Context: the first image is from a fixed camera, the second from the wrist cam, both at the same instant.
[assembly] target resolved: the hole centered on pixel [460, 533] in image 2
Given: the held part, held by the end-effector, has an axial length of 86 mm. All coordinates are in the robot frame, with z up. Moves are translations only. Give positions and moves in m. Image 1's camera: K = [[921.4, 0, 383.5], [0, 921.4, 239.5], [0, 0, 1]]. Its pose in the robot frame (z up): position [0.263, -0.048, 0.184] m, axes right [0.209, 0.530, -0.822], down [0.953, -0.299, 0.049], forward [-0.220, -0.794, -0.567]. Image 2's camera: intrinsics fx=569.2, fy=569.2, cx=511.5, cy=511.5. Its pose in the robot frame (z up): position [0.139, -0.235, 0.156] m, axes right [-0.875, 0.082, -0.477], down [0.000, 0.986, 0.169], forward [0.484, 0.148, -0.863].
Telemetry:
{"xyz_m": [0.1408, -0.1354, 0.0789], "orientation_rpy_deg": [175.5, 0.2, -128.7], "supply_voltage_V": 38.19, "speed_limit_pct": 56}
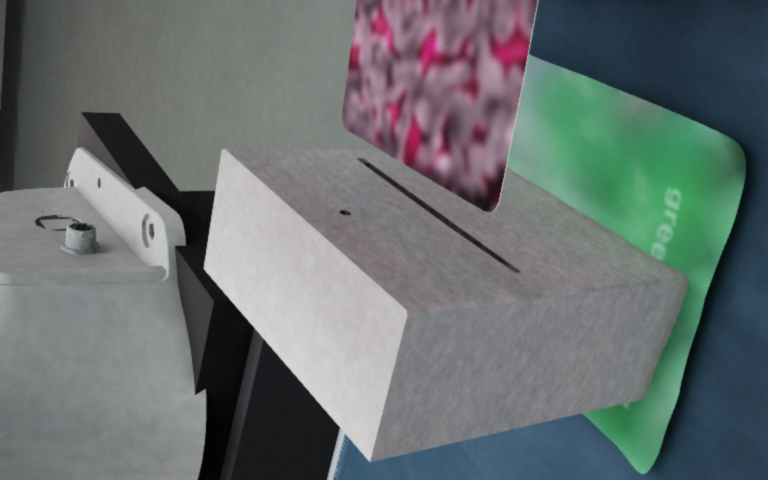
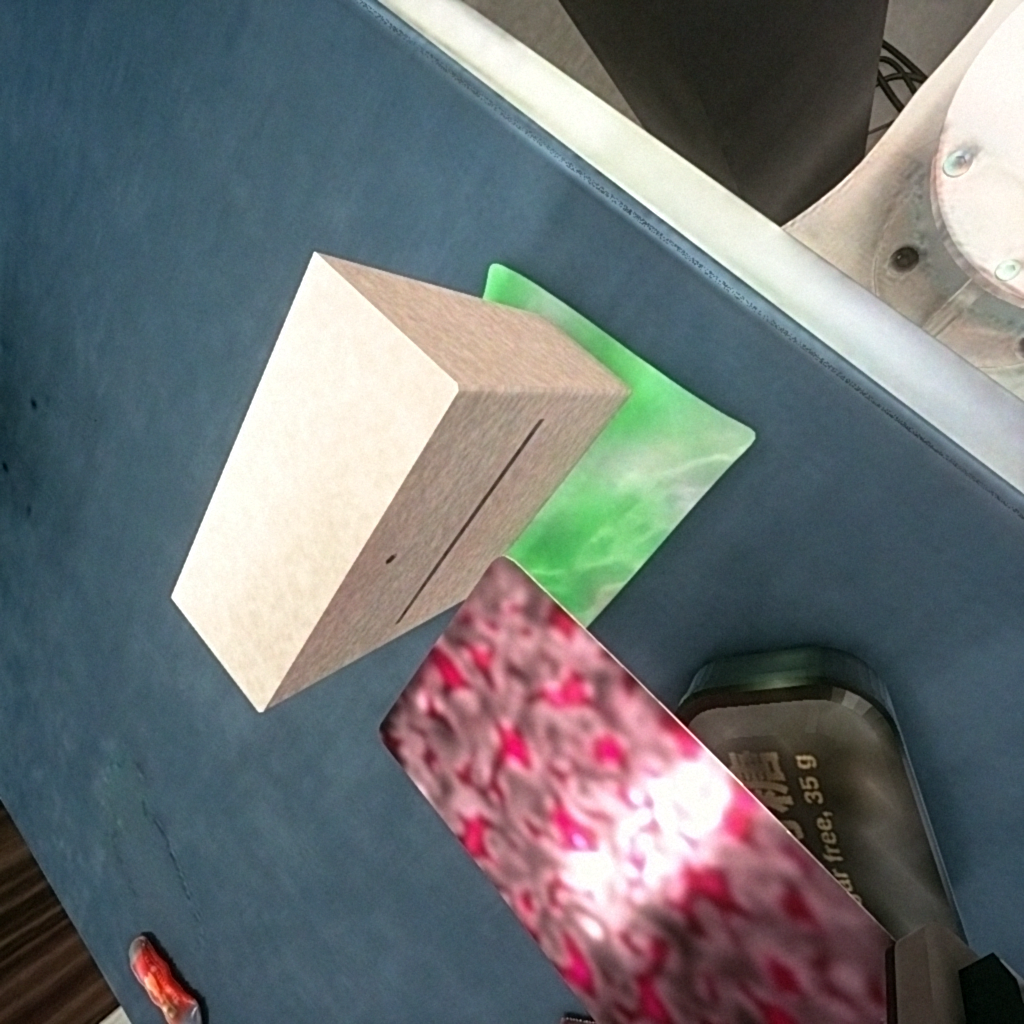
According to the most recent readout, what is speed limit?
56%

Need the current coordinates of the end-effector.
[0.1408, -0.1354, 0.0789]

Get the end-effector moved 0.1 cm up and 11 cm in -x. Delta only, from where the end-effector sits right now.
[-0.1100, 0.0000, 0.0010]
